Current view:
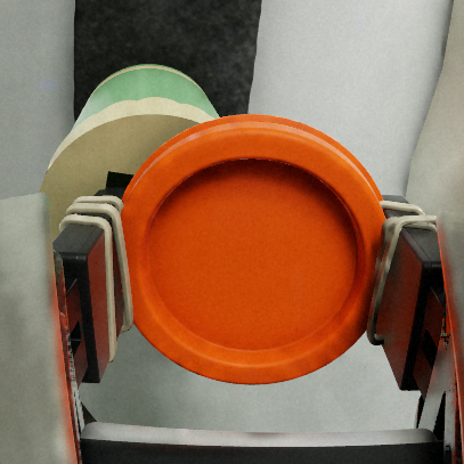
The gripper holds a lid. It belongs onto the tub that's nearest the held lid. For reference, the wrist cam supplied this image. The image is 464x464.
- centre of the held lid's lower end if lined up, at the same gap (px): [152, 259]
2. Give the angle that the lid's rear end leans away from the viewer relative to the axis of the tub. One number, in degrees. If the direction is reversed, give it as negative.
-14.0
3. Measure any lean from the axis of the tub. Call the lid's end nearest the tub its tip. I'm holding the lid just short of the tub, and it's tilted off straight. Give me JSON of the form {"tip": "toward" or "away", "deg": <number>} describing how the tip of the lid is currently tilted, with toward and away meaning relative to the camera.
{"tip": "away", "deg": 14.0}
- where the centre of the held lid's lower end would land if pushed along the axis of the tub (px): [242, 219]
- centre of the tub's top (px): [151, 223]
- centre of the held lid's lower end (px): [252, 253]
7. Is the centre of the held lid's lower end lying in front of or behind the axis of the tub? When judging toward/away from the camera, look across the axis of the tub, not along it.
behind
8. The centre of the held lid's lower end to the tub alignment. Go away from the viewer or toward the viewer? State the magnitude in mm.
toward, 2.3 mm
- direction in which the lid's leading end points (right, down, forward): [0.01, -0.36, 0.93]
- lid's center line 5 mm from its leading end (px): [252, 264]
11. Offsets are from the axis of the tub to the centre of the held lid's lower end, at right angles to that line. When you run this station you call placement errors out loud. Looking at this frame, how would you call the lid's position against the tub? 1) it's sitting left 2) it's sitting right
2
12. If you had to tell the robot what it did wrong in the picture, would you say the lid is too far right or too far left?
I'd say it's too far right.
